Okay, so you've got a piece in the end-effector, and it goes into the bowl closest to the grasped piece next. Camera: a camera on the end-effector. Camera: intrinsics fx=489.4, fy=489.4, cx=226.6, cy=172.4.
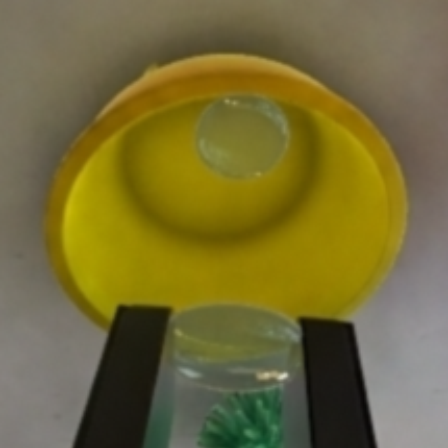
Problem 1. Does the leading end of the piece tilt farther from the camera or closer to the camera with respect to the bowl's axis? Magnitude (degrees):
18.9° closer
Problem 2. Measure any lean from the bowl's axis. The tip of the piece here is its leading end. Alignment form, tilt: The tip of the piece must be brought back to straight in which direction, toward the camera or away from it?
The tip must be brought back 18.9° away from the camera.
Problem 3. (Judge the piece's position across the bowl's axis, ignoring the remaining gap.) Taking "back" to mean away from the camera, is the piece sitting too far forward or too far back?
too far back
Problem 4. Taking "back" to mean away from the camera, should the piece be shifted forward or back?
forward
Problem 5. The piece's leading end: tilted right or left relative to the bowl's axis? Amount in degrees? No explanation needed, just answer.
10.0° right
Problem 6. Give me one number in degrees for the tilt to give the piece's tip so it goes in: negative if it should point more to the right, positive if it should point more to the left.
+10.0°
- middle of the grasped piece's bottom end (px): [234, 326]
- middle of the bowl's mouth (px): [229, 245]
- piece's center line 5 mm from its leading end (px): [232, 362]
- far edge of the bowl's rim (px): [242, 351]
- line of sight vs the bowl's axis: 40.1°
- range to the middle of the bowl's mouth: 8.2 cm
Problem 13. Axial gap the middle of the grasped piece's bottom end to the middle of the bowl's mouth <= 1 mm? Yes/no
no
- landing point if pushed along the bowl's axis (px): [226, 256]
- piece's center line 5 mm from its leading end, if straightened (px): [238, 356]
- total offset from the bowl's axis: 2 mm
